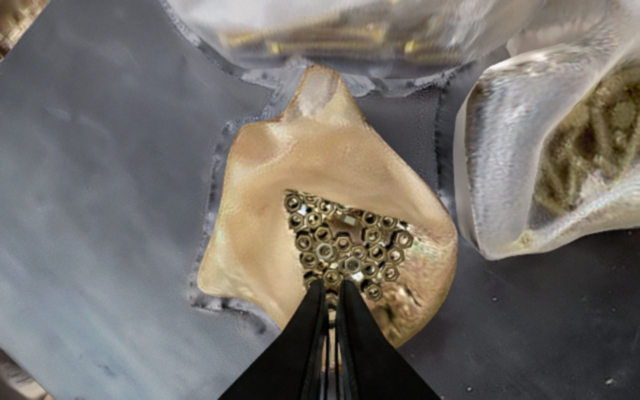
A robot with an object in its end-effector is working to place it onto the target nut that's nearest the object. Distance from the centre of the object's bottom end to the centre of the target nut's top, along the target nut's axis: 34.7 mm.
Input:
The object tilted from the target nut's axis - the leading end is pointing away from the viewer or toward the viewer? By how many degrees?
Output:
Unclear from this view: somewhere between 16° toward and 14° away. A closer look or another angle would help.
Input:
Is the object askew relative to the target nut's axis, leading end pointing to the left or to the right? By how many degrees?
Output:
Hard to tell from this view: probably between 26° left and 4° right. A closer look or another angle would help.
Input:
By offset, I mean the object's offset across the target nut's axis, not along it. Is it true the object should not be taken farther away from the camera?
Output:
Yes
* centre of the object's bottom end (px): [331, 312]
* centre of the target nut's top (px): [332, 278]
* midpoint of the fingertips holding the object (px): [330, 295]
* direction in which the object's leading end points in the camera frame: [0.04, 0.04, 1.00]
